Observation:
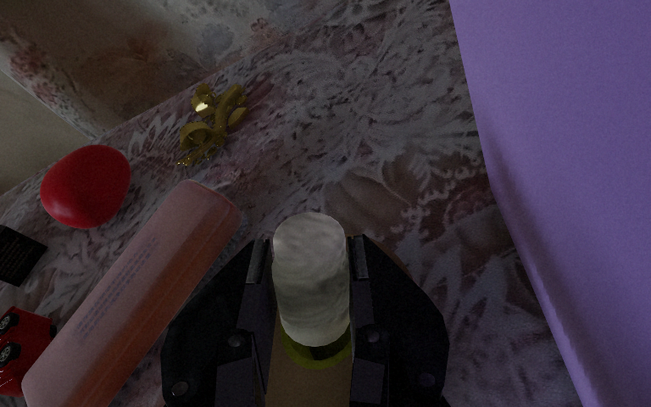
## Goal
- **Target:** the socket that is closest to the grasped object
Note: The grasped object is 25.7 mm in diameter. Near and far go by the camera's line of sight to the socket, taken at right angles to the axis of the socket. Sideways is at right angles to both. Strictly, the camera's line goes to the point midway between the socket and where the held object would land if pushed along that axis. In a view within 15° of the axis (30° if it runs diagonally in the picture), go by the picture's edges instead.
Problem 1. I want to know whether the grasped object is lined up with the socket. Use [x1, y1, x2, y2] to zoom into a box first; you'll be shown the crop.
[140, 167, 380, 407]
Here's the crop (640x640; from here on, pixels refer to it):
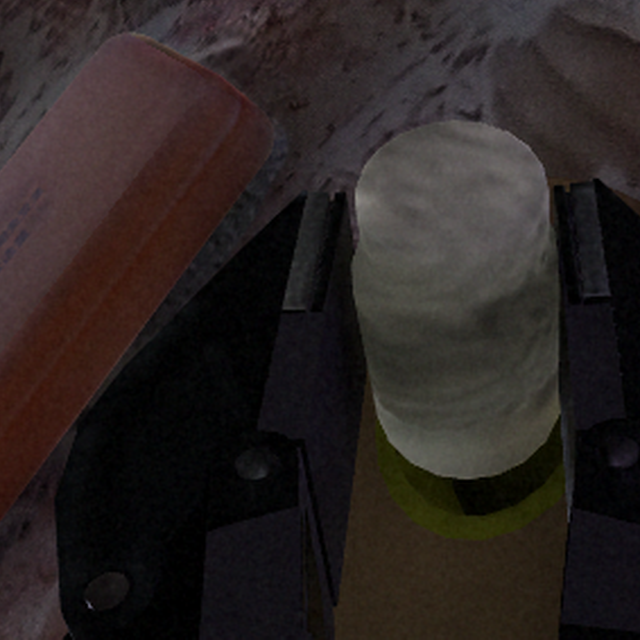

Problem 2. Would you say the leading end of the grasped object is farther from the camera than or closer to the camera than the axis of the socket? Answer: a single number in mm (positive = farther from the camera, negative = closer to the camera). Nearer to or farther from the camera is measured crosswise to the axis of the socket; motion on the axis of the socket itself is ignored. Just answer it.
-0.4

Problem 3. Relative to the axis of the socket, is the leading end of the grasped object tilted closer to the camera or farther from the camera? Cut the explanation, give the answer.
Farther

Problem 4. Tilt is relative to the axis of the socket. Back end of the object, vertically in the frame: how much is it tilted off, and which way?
24°, up

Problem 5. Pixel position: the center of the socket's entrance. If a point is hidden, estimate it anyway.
(483, 408)

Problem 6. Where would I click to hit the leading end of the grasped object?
(469, 397)

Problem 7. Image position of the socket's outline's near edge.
(559, 465)

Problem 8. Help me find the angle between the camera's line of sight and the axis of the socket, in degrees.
32

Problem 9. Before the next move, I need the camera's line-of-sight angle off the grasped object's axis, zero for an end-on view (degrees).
32

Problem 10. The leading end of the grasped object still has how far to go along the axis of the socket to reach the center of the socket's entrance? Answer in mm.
5.2 mm

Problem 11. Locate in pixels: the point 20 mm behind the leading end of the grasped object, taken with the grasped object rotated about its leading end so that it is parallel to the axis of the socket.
(399, 344)

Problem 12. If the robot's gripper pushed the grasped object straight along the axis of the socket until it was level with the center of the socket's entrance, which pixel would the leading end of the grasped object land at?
(485, 409)
